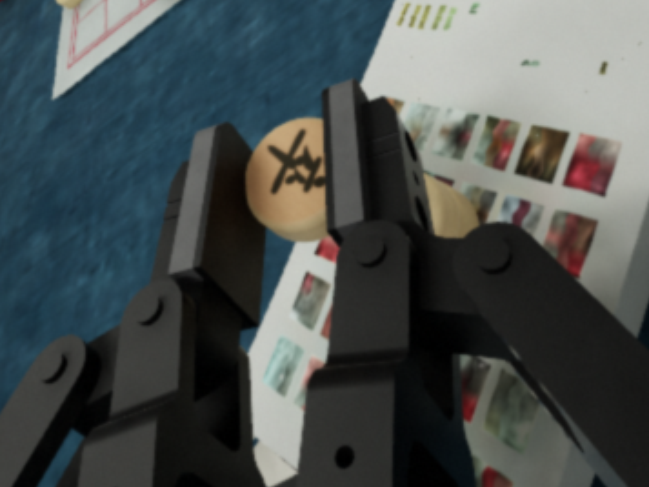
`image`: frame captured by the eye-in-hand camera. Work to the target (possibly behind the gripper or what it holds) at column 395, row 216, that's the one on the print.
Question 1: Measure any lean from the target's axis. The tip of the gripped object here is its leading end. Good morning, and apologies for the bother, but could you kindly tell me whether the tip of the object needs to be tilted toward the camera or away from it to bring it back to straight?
Toward
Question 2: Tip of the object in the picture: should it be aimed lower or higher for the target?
higher
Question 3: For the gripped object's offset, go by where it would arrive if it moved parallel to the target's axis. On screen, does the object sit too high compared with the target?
No
